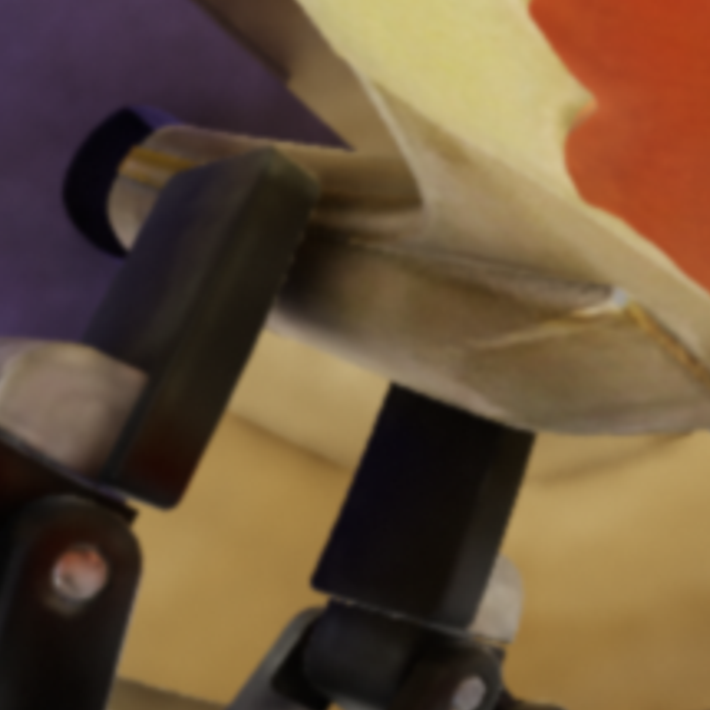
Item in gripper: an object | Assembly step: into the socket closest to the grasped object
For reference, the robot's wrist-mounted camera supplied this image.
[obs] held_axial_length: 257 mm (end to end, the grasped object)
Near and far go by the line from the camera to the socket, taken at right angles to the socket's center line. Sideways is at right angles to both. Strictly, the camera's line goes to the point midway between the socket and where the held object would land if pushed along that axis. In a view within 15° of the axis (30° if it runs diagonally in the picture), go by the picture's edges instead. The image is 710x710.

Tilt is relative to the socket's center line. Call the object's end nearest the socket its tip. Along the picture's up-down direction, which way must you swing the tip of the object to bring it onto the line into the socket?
Upward

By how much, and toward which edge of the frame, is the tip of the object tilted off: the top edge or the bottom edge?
2° toward the bottom edge

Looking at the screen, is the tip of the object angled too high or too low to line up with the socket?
Too low

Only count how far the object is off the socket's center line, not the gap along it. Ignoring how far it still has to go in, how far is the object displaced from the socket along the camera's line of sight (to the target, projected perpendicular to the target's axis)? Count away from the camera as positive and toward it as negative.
+1.7 mm
